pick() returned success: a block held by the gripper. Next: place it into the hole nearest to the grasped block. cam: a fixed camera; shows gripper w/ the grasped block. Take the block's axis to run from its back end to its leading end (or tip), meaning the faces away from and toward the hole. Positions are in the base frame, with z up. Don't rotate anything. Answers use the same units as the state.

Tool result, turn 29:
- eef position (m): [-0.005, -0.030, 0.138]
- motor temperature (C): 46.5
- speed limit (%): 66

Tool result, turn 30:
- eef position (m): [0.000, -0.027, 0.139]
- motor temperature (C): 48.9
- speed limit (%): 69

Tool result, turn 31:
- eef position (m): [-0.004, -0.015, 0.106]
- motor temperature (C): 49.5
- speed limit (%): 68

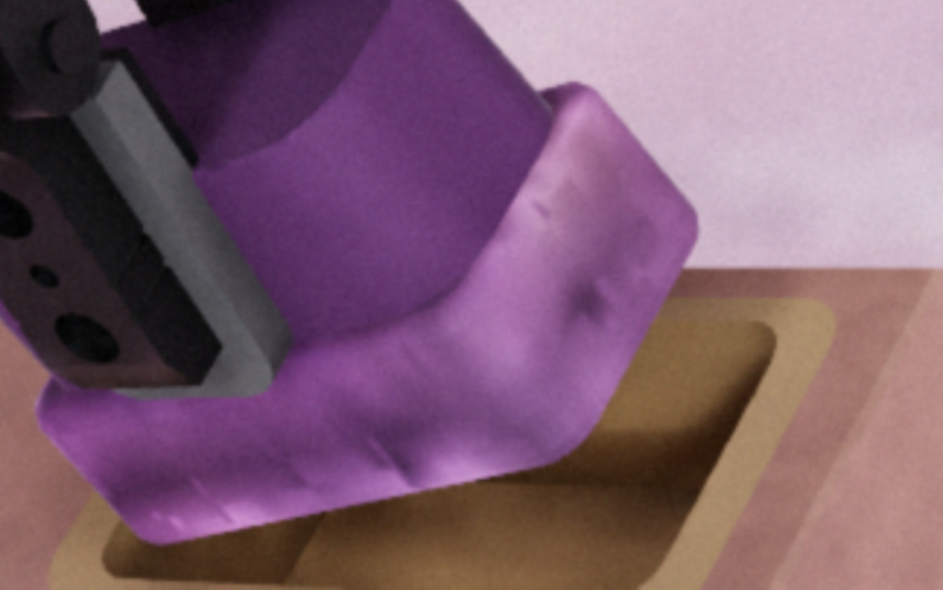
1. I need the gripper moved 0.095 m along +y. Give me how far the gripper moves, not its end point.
[0.000, 0.095, 0.000]
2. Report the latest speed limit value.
68%
